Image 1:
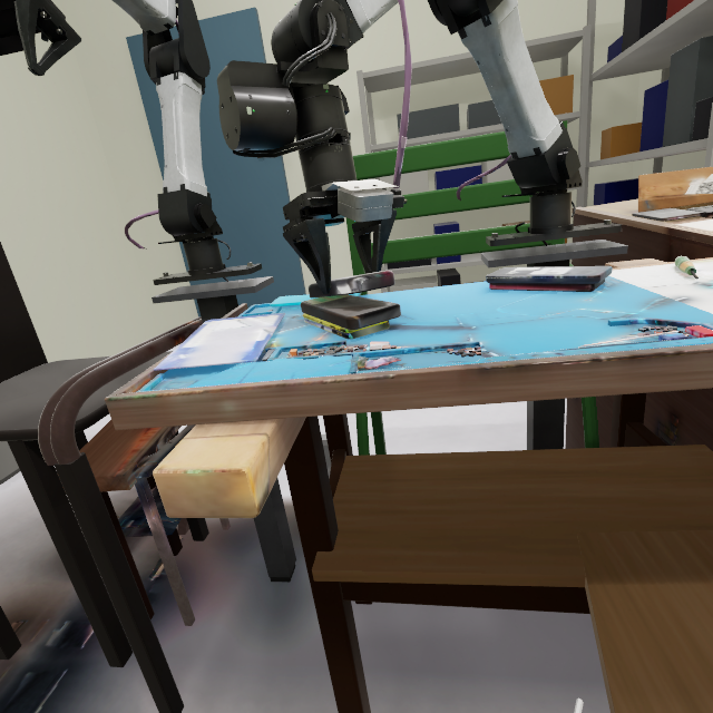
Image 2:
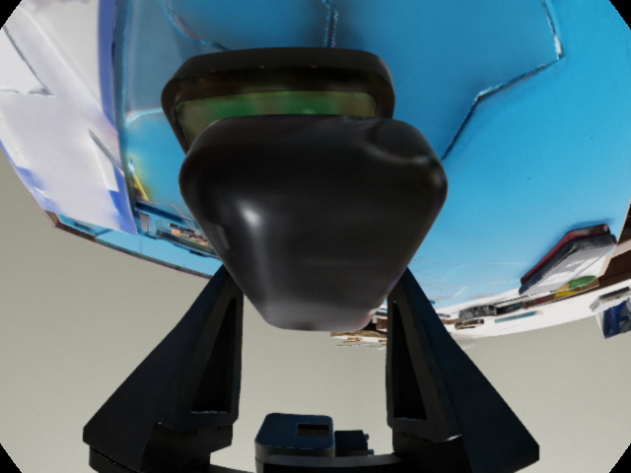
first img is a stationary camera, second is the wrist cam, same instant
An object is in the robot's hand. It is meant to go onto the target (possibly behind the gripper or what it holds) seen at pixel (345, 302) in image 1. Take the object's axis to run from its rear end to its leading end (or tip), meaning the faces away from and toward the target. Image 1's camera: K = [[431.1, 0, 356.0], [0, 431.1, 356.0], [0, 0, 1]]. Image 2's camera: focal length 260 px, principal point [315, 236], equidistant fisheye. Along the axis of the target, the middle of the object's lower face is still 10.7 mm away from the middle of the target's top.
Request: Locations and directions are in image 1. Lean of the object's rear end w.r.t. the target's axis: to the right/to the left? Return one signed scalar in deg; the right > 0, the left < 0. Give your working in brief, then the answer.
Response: Leading end at [349, 292]
10 mm back along its center line: [348, 283]
If it were straight, that would be at [348, 283]
The difference has a component of 0.4 px to the left
At about 0.87 px/mm, that's 0.4 / 0.87 = 0.5 mm
Its rear end leans asin(0.5 / 10) = 3° that way, so its leading end points to the right
Answer: -3
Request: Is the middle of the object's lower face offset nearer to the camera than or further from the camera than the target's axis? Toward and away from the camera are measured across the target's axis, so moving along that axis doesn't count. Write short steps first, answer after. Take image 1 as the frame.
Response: Image 1: leading end at [349, 292], target at [345, 302]
Image 2: leading end at [310, 254], target at [293, 229]
Let g be the gap along the axis, d the offset away from image 1's camera, and s the offset to the right in image 1
s ≈ 6.5 mm
In image 1 it looks 11.2 mm out along the axis: 0.98 g + 0.21 d = 11.2
In image 2 it looks 9.0 mm out along the axis: 0.88 g - 0.44 d + 0.16 s = 9.0
Solving: g = 10.7 mm, d = 3.3 mm
Answer: further
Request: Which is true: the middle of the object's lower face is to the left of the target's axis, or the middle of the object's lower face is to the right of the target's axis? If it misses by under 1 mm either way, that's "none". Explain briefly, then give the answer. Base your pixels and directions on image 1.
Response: Leading end at [349, 292], target at [345, 302]
Gap along the axis ≈ 10.7 mm
Pushed straight on, it lands at [350, 301]
Its miss has a component of 5.7 px to the right
Scale that way ≈ 0.87 px/mm
Offset = 5.7 / 0.87 = 6.6 mm
Answer: right
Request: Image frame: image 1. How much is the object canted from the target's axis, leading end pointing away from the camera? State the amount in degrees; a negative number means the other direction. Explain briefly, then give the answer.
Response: If it were straight, the object would be seen about 79° from end-on
It's seen about 87° from end-on
Its rear end leans 87 - 79 = 8° further from the camera, so its leading end points nearer to the camera
Answer: -8
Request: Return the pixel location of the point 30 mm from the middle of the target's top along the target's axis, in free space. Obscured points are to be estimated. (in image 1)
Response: [341, 276]
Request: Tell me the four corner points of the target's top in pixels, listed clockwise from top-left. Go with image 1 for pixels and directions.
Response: [298, 301], [341, 291], [400, 303], [350, 317]
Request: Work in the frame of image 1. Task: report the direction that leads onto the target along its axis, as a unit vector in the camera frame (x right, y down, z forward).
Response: [0.13, 0.94, 0.33]
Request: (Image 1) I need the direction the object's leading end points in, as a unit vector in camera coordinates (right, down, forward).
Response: [0.18, 0.96, 0.19]
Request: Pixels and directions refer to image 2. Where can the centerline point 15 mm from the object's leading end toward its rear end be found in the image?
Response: [308, 290]
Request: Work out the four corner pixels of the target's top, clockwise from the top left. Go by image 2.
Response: [148, 96], [415, 85], [351, 280], [256, 275]
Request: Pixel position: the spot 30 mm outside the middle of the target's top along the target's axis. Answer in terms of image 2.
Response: [286, 302]
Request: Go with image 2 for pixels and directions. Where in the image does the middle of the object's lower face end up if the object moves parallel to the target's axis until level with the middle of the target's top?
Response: [311, 229]
